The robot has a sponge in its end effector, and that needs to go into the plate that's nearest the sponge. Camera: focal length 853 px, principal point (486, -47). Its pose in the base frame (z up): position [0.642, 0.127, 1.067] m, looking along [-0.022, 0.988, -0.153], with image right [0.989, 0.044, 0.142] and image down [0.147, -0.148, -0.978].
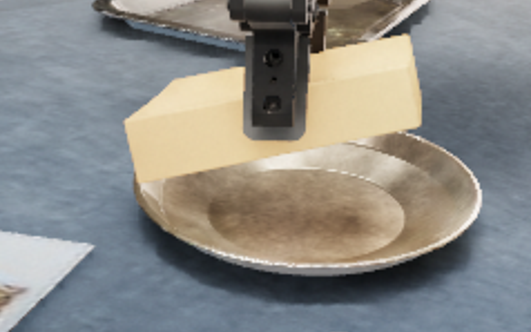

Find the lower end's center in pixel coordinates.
(293, 129)
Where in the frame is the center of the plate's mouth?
(315, 176)
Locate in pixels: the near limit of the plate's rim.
(308, 262)
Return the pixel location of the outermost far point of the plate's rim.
(319, 117)
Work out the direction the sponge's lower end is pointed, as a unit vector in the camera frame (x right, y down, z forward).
[0.18, 0.98, 0.08]
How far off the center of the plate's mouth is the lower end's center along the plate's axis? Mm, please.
22 mm
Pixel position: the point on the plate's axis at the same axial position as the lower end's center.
(321, 125)
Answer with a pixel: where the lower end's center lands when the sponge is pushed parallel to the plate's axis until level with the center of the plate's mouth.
(287, 181)
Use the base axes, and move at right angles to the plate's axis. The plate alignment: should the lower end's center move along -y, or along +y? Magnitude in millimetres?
+y, 8 mm
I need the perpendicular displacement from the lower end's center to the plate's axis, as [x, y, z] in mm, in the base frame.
[8.9, 8.3, 0.0]
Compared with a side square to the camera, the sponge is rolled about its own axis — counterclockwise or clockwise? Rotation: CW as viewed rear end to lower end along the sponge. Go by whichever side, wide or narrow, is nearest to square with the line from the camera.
clockwise
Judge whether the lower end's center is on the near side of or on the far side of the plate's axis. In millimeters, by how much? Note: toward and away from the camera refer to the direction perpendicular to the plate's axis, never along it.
near side, 6 mm
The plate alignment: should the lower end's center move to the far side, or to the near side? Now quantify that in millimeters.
far side, 6 mm
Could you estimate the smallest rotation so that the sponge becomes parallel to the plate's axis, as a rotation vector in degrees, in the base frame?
[3, 19, 0]
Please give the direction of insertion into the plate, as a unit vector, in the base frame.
[0.00, 0.00, -1.00]
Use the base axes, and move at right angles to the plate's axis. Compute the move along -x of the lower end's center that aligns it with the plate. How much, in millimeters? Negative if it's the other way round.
-9
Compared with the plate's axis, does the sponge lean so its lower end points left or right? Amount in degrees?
right, 17 degrees
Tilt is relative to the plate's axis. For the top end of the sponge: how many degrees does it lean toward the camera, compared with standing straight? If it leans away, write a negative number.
-7°
